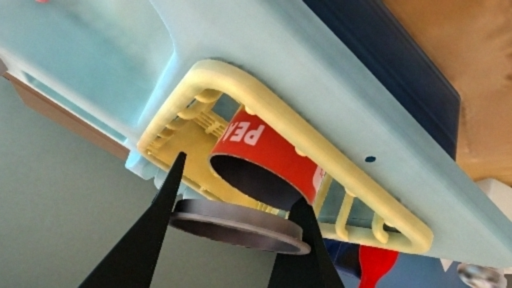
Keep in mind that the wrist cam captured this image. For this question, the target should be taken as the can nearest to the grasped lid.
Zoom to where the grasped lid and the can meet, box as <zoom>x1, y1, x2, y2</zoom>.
<zoom>130, 50, 360, 280</zoom>
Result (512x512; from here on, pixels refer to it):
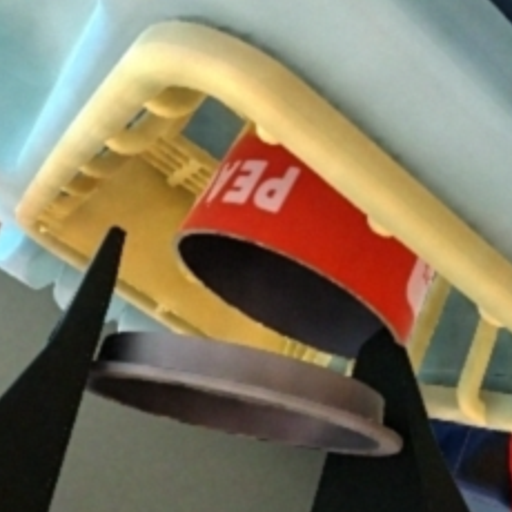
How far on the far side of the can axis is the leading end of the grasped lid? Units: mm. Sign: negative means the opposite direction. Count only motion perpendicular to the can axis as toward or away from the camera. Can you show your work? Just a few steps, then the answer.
Leading end at [243, 376], can at [284, 300]
Gap along the axis ≈ 23.6 mm
Pushed straight in, it lands at [293, 278]
Its miss has a component of 23.7 px nearer to the camera
Scale that way ≈ 1.3 px/mm
Offset = 23.7 / 1.3 = 18.2 mm
Answer: -18.2
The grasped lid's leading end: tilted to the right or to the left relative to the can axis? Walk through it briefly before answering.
Leading end at [243, 376]
10 mm back along its center line: [231, 426]
If it were straight, that would be at [219, 421]
The difference has a component of 13.1 px to the right
At about 5.07 px/mm, that's 13.1 / 5.07 = 2.6 mm
Its rear end leans asin(2.6 / 10) = 15° that way, so its leading end points to the left
Answer: Left
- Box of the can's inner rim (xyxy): [180, 231, 396, 361]
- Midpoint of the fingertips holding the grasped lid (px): [260, 295]
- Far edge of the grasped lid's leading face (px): [233, 395]
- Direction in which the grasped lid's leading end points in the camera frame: [0.20, -0.88, 0.42]
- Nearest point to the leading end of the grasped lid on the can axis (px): [238, 388]
